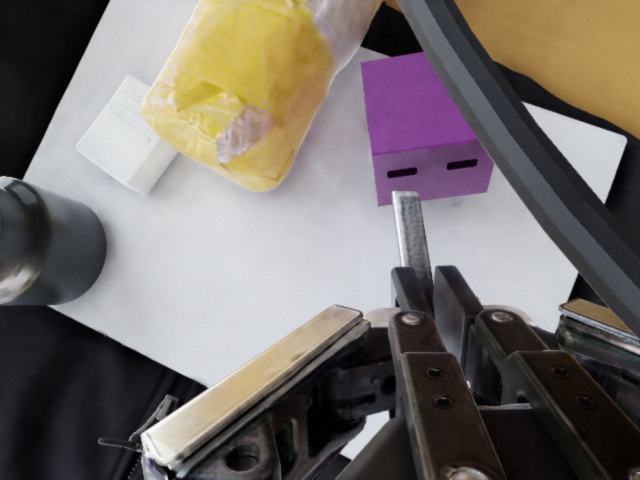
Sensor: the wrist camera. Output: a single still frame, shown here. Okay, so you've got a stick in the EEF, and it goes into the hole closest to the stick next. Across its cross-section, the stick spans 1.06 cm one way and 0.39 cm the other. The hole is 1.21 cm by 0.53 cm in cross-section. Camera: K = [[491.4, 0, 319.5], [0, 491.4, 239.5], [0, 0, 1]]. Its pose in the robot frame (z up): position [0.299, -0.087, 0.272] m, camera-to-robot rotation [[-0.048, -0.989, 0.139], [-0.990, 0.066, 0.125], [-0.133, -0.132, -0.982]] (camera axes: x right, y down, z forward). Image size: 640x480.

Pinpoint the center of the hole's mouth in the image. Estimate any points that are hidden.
(402, 172)
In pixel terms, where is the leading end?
(404, 192)
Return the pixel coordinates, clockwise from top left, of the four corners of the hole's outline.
(386, 171), (417, 167), (417, 174), (387, 178)
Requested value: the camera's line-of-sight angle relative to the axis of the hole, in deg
56°
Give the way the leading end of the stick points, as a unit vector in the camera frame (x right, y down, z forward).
[-0.04, -0.89, 0.45]
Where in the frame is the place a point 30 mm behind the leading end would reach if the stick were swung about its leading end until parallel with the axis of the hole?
(415, 261)
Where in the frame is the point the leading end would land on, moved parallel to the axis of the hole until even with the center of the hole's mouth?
(401, 170)
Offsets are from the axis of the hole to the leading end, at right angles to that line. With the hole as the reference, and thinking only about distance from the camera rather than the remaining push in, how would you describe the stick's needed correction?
Further from the camera
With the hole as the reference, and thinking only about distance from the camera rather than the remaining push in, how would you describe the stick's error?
Closer to the camera than the target
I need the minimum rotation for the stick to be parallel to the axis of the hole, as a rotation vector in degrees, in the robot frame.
[0, 0, 1]
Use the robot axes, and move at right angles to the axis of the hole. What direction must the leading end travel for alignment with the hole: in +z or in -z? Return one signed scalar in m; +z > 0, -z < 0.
-0.002
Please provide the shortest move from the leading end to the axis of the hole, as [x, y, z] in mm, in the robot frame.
[-0.7, -0.4, -2.0]
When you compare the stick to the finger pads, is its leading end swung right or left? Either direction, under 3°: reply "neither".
neither
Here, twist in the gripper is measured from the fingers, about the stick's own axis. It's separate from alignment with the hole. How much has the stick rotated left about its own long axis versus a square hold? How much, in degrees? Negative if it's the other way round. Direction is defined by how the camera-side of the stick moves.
-5
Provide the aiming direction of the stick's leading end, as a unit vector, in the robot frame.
[0.95, 0.04, -0.32]
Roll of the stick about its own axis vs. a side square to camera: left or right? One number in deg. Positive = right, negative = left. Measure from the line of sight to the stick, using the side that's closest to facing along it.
+16
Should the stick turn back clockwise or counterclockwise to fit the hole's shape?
counterclockwise
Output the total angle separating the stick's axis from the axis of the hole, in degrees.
1°
